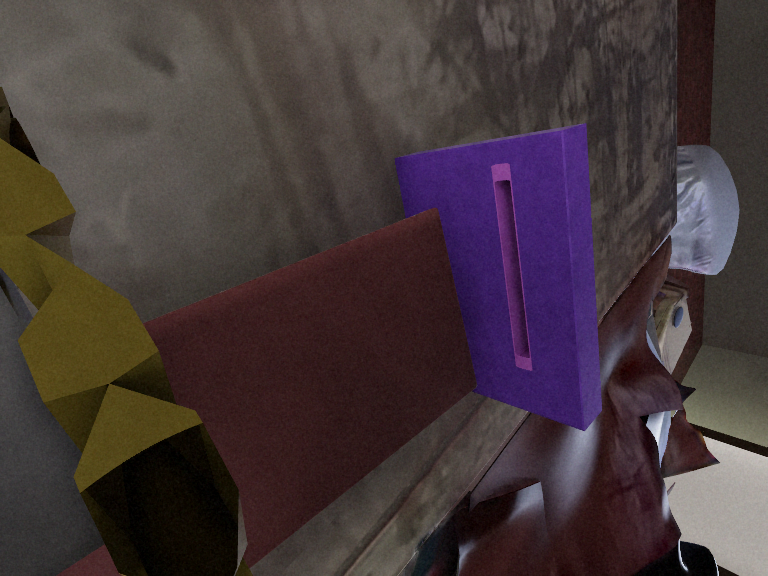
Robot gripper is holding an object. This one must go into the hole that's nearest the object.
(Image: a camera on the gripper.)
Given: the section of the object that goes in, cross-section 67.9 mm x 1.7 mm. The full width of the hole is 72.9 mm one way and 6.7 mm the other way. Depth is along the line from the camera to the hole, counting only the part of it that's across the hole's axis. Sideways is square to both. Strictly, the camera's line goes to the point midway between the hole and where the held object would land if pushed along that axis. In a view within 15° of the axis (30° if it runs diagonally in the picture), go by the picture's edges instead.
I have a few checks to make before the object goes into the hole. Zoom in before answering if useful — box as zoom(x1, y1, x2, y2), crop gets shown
zoom(160, 50, 560, 450)
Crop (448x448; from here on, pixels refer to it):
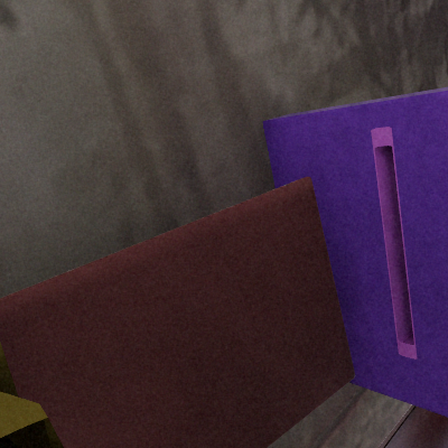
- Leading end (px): (334, 282)
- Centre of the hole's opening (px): (395, 251)
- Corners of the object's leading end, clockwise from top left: (310, 177), (314, 176), (356, 376), (352, 374)
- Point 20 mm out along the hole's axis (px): (361, 272)
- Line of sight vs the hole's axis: 39°
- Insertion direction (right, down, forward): [0.72, -0.36, 0.59]
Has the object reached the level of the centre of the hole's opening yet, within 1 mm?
No
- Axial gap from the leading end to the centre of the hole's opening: 32 mm
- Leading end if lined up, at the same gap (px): (337, 287)
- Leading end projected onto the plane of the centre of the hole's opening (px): (392, 247)
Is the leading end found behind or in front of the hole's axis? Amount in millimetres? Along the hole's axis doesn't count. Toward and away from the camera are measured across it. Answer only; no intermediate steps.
0 mm
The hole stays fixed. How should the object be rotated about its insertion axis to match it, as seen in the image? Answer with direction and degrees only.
clockwise 2 degrees
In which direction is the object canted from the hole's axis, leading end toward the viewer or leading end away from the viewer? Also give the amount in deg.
Toward, 2°
